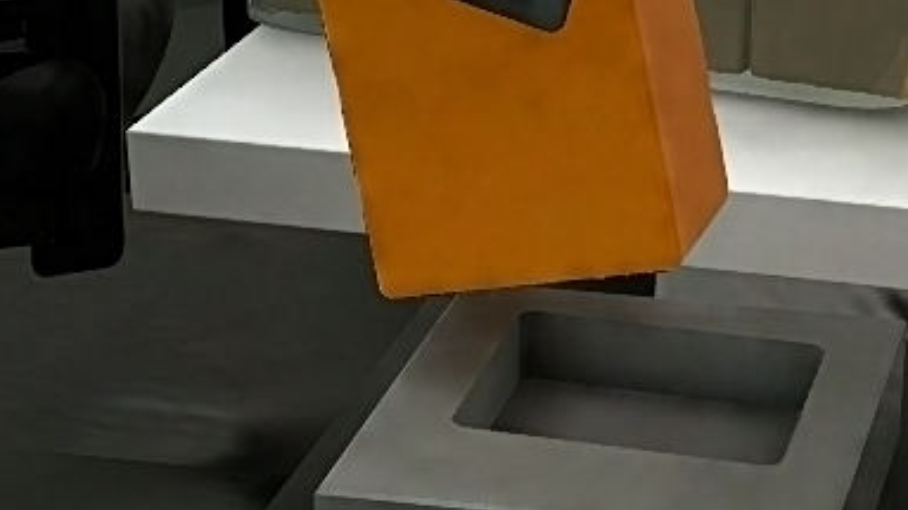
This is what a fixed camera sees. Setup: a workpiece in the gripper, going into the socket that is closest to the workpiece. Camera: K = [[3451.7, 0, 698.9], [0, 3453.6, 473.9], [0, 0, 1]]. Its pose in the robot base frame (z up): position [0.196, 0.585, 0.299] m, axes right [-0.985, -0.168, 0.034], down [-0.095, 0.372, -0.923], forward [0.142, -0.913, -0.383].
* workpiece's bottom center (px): (561, 251)
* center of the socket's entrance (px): (644, 384)
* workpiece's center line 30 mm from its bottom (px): (532, 84)
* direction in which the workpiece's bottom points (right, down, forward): [0.16, 0.95, 0.26]
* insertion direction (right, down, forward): [-0.03, 0.92, 0.38]
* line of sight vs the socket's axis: 69.0°
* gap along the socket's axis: 15.1 mm
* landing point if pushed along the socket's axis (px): (559, 331)
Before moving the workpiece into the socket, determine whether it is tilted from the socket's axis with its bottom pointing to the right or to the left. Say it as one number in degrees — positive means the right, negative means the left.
10.7
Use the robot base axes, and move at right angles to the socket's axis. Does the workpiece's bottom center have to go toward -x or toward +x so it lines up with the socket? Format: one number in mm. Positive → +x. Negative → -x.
-19.3
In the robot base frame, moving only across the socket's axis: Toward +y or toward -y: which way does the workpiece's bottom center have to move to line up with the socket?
+y
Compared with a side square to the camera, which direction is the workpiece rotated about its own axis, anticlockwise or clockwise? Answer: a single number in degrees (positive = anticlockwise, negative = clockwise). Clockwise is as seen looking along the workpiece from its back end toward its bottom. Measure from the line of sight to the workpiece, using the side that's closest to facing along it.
-13.3
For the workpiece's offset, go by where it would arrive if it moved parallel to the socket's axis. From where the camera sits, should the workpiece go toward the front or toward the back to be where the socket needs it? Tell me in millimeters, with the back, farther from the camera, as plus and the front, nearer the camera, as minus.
-24.9 mm
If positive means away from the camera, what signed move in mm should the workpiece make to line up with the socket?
-24.9 mm
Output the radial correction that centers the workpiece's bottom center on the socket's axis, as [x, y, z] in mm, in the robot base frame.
[-19.3, 21.7, 0.0]
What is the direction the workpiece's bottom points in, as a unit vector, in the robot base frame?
[-0.21, 0.09, -0.97]
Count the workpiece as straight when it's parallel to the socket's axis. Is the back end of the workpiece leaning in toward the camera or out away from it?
away
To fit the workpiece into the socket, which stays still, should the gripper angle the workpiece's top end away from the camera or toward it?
Angle the top end 7.4 degrees toward the camera.
